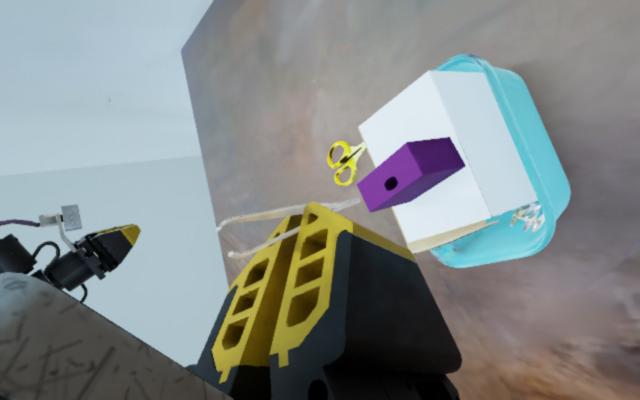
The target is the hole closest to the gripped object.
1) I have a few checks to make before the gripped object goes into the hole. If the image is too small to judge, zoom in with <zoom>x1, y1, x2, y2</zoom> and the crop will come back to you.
<zoom>310, 120, 430, 240</zoom>
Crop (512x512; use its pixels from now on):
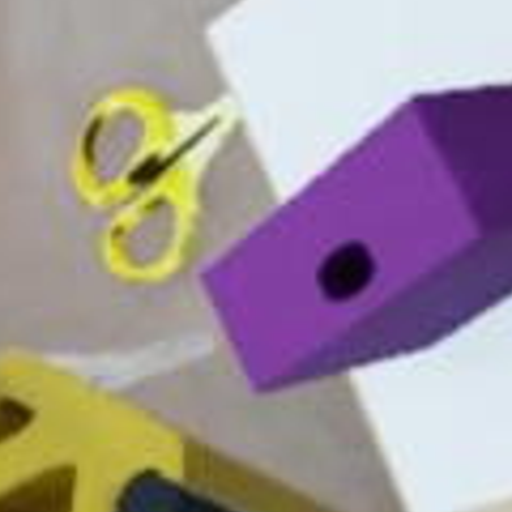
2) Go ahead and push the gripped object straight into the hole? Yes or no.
No. Tilt the gripped object's tail end 20° away from the viewer, pivoting on its leading end. Move the gripped object 0.0048 m toward the top of the picture. Then guide it straight in.
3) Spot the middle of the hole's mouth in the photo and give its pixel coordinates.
[345, 272]
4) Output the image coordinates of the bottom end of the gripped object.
[203, 345]
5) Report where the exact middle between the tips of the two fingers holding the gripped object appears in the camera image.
[6, 393]
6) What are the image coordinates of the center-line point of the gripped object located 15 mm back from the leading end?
[139, 364]
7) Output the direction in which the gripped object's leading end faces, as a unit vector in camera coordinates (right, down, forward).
[0.54, -0.14, 0.83]
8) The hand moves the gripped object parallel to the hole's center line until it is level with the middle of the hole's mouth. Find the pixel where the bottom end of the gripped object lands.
[356, 308]
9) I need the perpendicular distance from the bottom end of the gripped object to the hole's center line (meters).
0.0048
